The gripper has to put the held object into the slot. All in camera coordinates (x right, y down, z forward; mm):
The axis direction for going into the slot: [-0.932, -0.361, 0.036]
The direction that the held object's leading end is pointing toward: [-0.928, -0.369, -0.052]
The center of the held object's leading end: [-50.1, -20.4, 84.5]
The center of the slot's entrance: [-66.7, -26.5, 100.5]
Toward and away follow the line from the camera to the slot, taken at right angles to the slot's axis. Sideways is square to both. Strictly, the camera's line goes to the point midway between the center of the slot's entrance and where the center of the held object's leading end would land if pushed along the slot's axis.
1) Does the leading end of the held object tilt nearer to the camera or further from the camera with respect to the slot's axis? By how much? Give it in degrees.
Nearer, 5 degrees
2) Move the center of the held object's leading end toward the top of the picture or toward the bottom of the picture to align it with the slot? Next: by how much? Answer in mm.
0 mm
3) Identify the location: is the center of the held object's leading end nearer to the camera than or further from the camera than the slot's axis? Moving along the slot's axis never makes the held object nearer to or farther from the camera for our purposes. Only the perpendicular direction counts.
Nearer
